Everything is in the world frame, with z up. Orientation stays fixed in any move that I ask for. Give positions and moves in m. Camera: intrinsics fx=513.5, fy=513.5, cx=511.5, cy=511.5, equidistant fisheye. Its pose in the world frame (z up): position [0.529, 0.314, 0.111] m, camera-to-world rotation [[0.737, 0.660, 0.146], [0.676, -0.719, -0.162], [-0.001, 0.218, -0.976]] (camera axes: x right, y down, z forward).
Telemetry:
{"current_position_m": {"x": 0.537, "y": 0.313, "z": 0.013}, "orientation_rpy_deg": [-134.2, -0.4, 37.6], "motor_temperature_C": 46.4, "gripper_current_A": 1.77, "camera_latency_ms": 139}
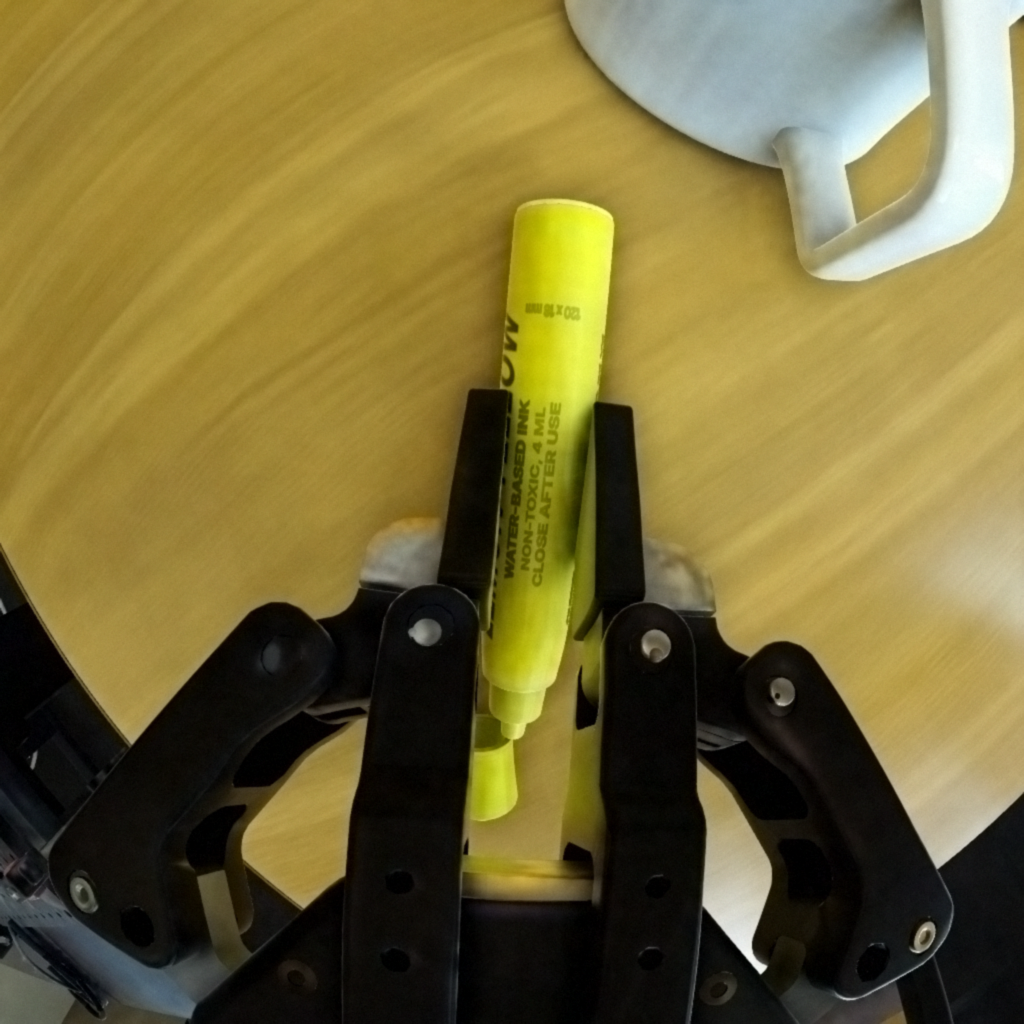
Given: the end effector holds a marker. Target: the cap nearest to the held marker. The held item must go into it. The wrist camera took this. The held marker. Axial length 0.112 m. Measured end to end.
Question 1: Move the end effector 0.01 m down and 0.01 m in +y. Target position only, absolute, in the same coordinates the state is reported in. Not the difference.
{"x": 0.537, "y": 0.323, "z": 0.003}
